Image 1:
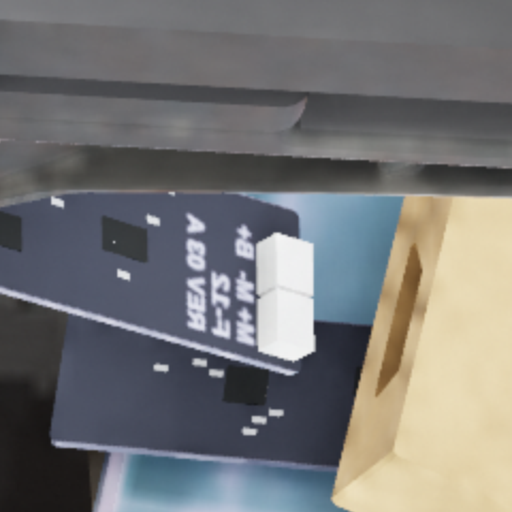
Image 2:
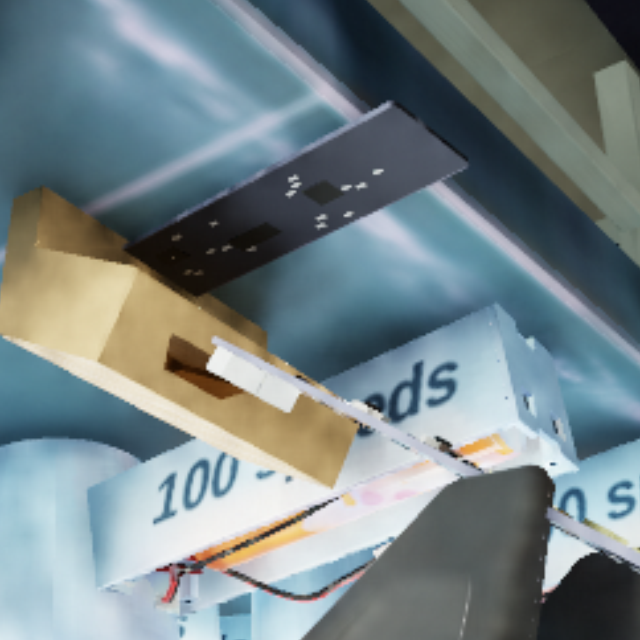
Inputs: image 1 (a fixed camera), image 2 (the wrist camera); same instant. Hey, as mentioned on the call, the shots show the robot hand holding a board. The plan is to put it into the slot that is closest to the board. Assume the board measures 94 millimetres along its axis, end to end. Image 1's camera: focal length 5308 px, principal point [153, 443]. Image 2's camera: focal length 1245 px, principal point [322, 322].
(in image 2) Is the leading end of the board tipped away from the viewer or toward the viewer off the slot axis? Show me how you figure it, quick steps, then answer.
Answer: If it were straight, the board would be seen about 46° from end-on
It's seen about 30° from end-on
Its rear end leans 46 - 30 = 16° toward the viewer, so its leading end points away from the viewer
Final answer: Away
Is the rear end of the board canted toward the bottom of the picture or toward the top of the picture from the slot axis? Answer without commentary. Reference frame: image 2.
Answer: Down
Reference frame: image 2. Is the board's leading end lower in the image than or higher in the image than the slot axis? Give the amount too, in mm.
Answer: Higher, 1.3 mm
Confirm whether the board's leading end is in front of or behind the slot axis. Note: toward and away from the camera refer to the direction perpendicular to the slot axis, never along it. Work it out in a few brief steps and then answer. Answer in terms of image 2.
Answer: Image 2: leading end at [255, 377], slot at [209, 374]
Image 1: leading end at [307, 288], slot at [403, 313]
Let g be the gap along the axis, d the offset away from image 2's camera, and s the offset downward in image 2
s ≈ -1.3 mm
In image 2 it looks 6.8 mm out along the axis: 0.69 g + 0.72 d = 6.8
In image 1 it looks 10.7 mm out along the axis: 0.95 g + 0.22 d - 0.23 s = 10.7
Solving: g = 11.3 mm, d = -1.3 mm
Final answer: In front
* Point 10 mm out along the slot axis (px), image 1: [325, 277]
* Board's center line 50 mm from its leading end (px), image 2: [449, 482]
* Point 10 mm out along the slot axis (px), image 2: [253, 386]
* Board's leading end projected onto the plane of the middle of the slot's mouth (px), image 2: [204, 363]
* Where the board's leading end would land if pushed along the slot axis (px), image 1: [395, 329]
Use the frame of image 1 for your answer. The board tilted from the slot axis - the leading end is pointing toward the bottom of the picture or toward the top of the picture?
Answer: Up
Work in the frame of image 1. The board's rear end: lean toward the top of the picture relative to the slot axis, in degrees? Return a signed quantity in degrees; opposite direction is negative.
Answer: -7
